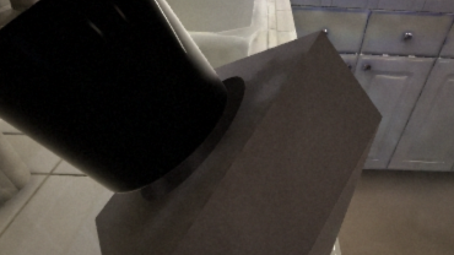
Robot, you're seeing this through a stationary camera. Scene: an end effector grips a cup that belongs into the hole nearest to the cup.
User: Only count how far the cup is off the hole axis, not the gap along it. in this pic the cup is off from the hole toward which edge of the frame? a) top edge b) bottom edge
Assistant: b

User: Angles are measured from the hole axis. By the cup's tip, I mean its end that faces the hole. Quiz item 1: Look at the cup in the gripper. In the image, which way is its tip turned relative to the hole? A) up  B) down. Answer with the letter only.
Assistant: B

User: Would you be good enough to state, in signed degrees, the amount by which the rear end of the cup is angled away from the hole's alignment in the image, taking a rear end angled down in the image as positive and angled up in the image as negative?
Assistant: -9°

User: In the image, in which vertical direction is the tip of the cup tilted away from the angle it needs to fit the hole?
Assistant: Down

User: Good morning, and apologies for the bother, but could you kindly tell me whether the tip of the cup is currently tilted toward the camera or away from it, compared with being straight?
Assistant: Away

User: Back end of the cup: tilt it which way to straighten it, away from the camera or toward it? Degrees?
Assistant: Away from the camera, 5°

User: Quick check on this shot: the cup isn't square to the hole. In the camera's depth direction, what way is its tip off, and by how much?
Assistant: Away from the camera, 5°
